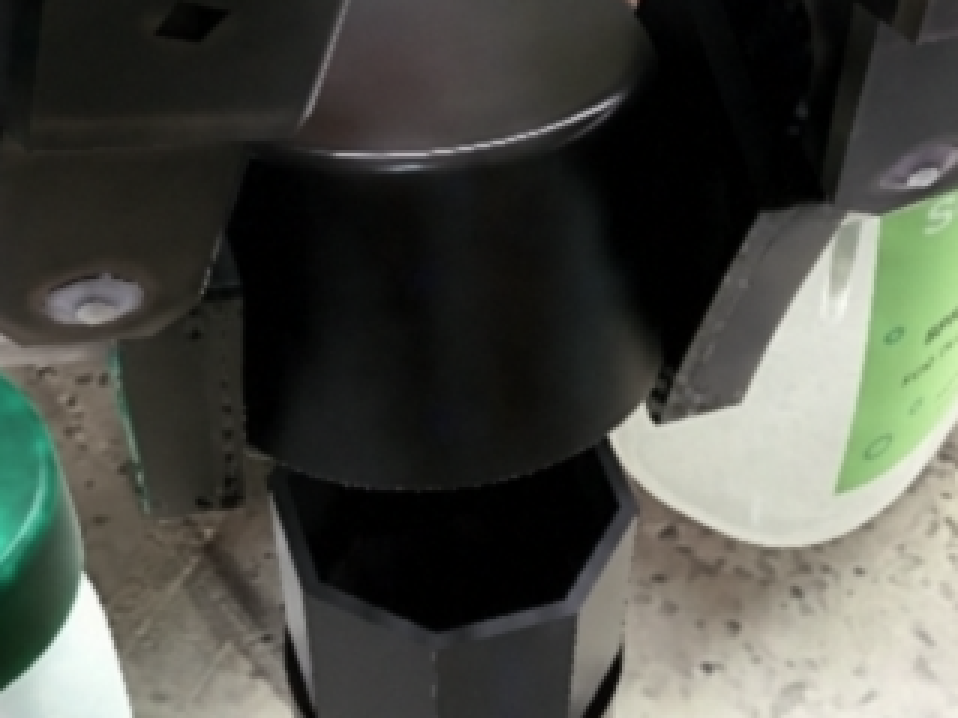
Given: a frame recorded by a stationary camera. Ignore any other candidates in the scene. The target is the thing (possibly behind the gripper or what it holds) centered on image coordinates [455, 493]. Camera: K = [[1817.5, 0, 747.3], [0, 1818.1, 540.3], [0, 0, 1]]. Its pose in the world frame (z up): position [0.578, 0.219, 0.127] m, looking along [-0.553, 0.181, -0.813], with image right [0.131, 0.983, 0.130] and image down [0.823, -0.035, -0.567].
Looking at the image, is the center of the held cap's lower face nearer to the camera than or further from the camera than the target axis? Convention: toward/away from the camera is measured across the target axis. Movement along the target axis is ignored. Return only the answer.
Further
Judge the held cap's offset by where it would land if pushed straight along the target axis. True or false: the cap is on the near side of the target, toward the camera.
False
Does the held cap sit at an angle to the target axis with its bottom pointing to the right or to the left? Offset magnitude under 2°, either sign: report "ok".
Right
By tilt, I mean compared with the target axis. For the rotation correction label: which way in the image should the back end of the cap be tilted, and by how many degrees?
Right, 4°
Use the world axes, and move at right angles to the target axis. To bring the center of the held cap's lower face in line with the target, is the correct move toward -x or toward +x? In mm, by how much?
+x, 5.4 mm
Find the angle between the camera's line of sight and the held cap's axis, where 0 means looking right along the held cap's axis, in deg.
55°
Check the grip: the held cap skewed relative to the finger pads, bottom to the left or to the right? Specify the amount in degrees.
0°
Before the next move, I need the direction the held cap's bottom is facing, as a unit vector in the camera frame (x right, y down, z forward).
[-0.04, 0.75, 0.66]
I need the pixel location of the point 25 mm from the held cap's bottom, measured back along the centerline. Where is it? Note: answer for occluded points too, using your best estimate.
(413, 41)
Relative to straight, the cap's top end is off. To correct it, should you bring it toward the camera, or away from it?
toward
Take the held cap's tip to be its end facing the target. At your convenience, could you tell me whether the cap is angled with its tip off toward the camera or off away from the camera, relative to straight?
Toward
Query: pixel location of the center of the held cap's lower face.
(440, 349)
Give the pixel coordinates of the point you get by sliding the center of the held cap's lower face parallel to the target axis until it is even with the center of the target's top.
(441, 439)
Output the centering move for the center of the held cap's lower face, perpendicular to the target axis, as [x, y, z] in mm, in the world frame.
[5.4, 0.8, 0.0]
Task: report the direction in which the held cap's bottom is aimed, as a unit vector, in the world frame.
[0.25, 0.05, -0.97]
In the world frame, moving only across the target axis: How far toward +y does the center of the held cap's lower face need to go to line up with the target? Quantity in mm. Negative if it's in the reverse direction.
0.8
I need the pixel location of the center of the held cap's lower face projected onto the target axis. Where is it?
(454, 404)
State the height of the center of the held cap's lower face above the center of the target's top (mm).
11.1 mm
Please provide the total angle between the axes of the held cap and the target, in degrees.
15°
